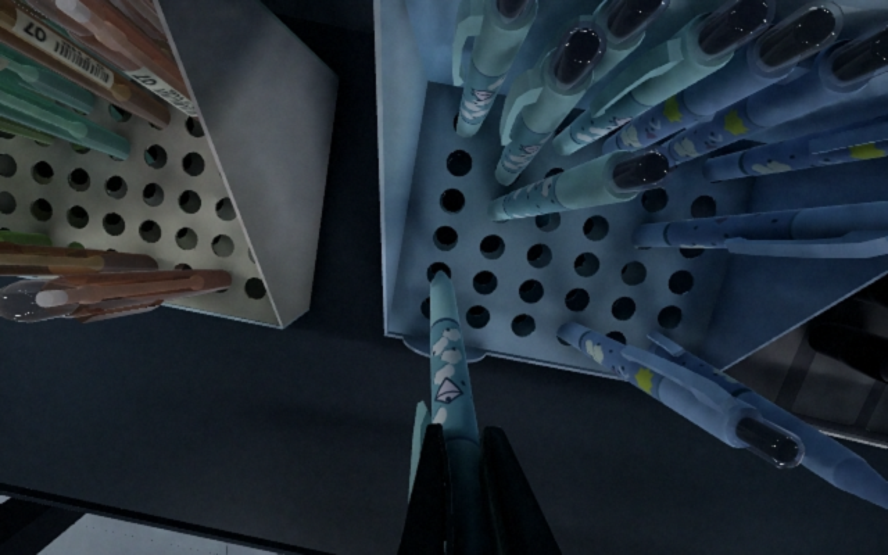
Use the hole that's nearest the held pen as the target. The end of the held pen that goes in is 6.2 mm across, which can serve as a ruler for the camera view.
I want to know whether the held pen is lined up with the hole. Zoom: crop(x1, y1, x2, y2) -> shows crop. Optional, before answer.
crop(370, 200, 510, 340)
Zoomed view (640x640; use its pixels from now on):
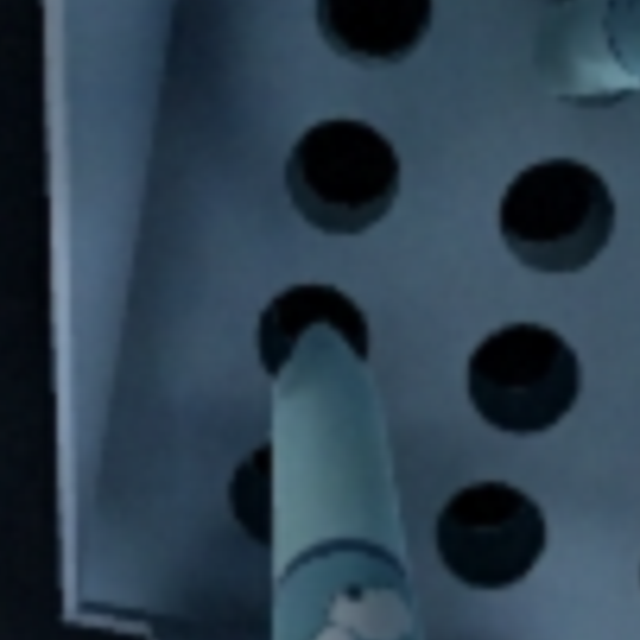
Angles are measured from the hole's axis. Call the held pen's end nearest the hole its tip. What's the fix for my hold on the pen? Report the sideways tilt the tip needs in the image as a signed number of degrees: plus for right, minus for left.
6°
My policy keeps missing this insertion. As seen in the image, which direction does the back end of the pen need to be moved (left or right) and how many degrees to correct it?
Left, 6 degrees
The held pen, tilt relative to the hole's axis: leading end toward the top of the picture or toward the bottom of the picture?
up
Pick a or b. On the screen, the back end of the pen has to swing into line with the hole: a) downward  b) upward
b
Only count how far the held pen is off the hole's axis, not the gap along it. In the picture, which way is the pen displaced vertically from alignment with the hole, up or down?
Up
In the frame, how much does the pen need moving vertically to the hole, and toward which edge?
2 mm, toward the bottom edge
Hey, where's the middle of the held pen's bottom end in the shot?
[319, 330]
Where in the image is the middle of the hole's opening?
[312, 340]
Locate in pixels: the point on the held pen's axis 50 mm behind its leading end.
[342, 597]
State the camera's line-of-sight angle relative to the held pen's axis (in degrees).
24 degrees
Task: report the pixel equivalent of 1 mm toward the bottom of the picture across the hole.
9.5
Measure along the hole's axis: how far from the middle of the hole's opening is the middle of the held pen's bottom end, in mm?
Can't tell exactly from nearly end-on: probably 0 to 15 mm. A side view would settle it.
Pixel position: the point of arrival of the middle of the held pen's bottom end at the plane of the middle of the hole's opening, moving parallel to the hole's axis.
[322, 321]
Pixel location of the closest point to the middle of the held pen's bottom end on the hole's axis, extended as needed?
[309, 349]
